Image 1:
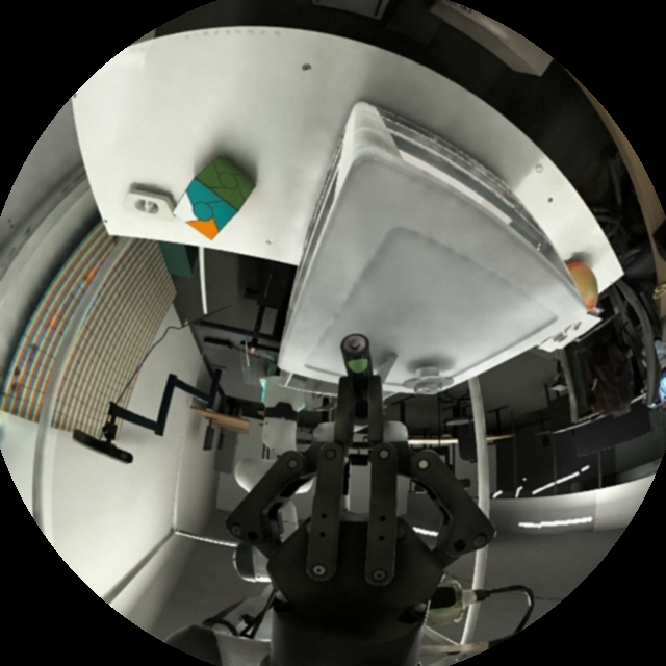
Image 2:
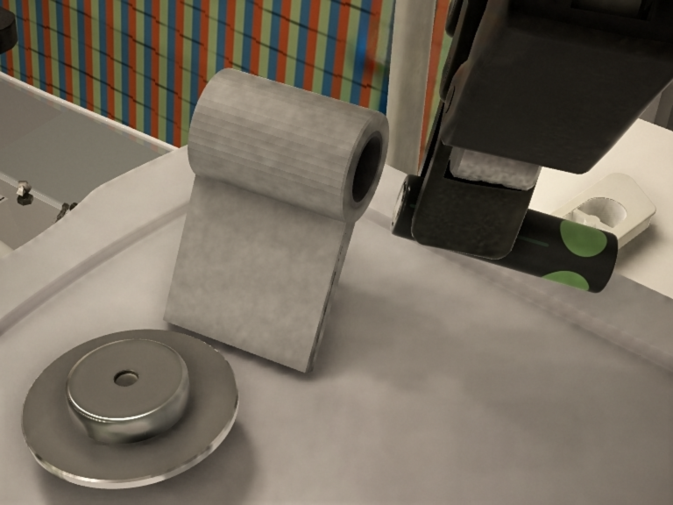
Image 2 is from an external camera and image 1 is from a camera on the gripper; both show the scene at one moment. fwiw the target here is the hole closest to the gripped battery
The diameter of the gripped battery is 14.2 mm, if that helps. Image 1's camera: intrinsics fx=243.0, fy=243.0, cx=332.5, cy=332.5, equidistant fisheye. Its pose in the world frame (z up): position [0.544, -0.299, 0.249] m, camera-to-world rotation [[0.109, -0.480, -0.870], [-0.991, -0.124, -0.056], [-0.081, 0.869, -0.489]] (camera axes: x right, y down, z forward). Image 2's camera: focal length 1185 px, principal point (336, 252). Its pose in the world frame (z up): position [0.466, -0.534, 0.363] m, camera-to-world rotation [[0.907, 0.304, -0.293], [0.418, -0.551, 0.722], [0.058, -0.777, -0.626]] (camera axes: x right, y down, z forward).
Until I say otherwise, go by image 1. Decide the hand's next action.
Tilt the gripped battery's back end 17° right and 14° down in the image, pivoting on its leading end. Move the gripped battery 1 mm right and 7 mm down in the image. Then slide it straight in.
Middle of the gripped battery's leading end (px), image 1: (363, 393)
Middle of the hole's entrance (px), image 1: (362, 406)
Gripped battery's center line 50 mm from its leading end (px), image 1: (354, 343)
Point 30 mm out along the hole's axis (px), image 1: (374, 395)
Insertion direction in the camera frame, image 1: [-0.11, 0.48, 0.87]
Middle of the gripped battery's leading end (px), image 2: (398, 203)
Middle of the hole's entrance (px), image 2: (366, 169)
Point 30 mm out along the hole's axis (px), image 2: (495, 209)
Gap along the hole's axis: 8 mm
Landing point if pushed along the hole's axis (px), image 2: (366, 193)
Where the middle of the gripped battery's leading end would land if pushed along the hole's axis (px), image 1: (361, 396)
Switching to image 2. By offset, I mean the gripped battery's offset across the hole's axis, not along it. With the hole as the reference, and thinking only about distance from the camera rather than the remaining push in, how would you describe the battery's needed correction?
Closer to the camera
